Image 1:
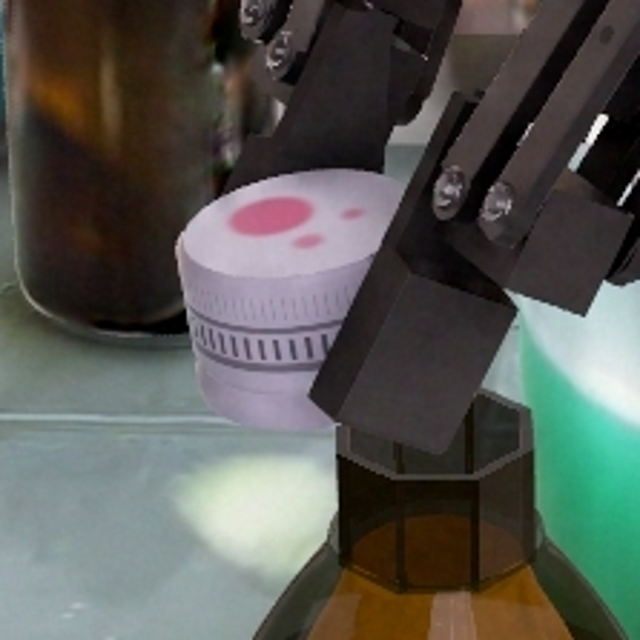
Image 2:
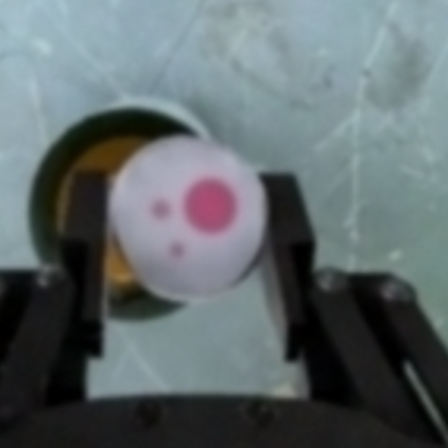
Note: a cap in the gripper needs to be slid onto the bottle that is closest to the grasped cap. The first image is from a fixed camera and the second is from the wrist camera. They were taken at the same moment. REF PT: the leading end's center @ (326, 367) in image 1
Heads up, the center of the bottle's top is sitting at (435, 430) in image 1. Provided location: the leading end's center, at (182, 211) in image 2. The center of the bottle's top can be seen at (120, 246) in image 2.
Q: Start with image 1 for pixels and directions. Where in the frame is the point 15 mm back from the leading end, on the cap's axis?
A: (305, 249)
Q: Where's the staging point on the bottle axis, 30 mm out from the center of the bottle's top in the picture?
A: (431, 190)
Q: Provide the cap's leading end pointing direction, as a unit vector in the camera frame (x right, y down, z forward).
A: [0.15, 0.88, 0.46]
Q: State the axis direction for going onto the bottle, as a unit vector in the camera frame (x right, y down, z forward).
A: [0.02, 0.88, 0.48]
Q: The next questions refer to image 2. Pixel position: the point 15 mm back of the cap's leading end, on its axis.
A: (188, 216)
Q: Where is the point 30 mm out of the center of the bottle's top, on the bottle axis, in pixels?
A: (107, 283)
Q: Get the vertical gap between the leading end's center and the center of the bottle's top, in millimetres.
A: 3.8 mm
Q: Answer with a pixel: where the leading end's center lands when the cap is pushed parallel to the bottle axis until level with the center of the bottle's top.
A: (182, 208)
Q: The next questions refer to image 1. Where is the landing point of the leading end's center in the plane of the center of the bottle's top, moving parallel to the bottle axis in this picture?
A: (327, 396)
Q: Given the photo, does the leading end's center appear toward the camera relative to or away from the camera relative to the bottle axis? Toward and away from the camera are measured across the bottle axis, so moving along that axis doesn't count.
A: Away
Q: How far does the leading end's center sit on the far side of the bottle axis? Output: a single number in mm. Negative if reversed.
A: 8.5
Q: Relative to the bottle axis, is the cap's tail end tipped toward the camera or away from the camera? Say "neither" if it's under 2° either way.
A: neither
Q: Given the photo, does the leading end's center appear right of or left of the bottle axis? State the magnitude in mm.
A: Left, 12.0 mm
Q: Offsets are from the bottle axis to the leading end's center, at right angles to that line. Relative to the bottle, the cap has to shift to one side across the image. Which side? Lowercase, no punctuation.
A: right
